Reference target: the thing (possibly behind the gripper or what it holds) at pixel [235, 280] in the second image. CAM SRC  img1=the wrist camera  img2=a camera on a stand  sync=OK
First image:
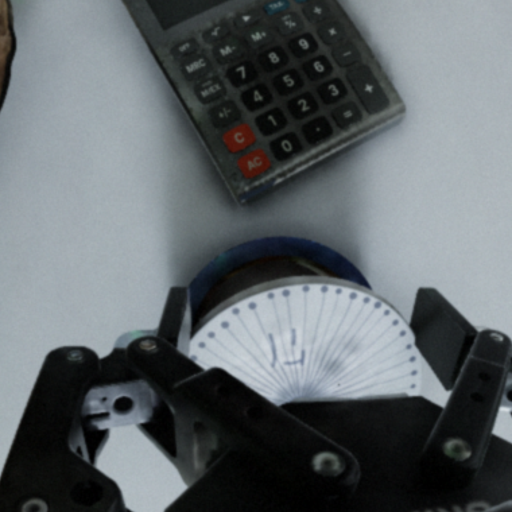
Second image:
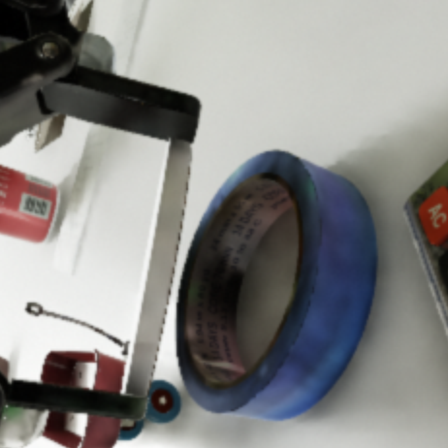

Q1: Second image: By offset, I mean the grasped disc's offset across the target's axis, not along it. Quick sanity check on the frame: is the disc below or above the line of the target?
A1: Below
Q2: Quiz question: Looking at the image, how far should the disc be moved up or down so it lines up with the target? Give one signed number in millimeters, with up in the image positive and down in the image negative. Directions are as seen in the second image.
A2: +8 mm
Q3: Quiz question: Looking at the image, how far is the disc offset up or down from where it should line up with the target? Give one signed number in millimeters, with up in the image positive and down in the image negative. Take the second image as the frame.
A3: -8 mm
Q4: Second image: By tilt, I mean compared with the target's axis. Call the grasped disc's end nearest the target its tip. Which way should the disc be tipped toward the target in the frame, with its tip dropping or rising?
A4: dropping
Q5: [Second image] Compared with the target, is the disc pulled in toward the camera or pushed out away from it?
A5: Pushed out
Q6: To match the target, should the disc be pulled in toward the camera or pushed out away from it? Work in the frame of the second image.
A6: Pulled in
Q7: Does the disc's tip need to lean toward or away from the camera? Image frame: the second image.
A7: It needs to lean away from the camera.
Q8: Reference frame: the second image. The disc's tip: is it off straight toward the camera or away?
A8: Toward, by 20°.
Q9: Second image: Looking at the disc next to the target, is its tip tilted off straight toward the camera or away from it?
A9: Its tip is tilted off toward the camera.
